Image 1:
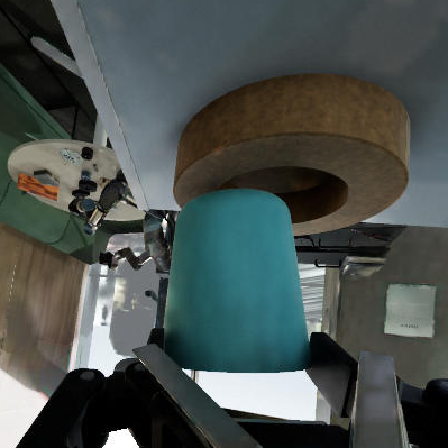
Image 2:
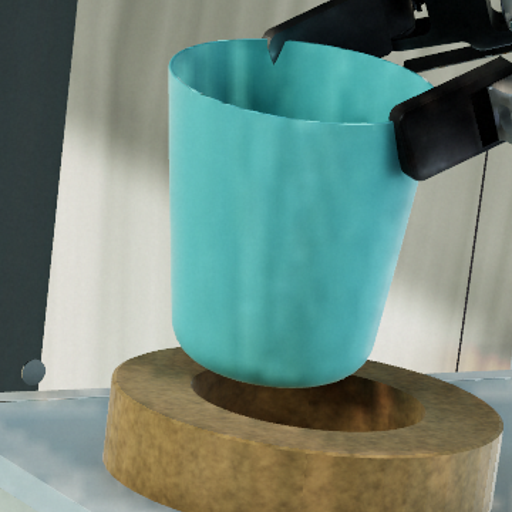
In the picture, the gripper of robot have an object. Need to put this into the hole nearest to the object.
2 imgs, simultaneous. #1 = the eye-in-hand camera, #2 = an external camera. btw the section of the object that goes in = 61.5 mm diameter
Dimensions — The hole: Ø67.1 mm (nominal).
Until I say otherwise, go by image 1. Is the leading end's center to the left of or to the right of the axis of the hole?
left

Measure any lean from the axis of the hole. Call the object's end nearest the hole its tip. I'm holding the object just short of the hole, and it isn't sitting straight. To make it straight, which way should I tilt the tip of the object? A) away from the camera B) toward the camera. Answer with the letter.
A

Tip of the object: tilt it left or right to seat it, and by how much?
Right by 5°

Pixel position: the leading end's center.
(231, 204)

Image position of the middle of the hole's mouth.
(277, 200)

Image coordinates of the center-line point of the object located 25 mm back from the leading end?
(231, 250)

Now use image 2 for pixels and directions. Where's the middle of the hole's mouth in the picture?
(308, 397)

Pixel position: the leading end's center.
(269, 360)

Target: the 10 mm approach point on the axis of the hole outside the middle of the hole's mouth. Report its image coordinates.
(313, 363)

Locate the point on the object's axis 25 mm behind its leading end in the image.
(279, 279)

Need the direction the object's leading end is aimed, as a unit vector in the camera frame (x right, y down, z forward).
[-0.13, 0.90, 0.40]

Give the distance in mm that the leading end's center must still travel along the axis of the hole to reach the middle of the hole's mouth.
4.0 mm

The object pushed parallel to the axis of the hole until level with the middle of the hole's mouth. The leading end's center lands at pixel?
(267, 373)

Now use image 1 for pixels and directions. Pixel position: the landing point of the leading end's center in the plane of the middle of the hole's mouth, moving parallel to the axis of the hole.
(231, 197)

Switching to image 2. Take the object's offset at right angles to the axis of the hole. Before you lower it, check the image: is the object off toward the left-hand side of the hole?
Yes

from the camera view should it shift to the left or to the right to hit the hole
to the right
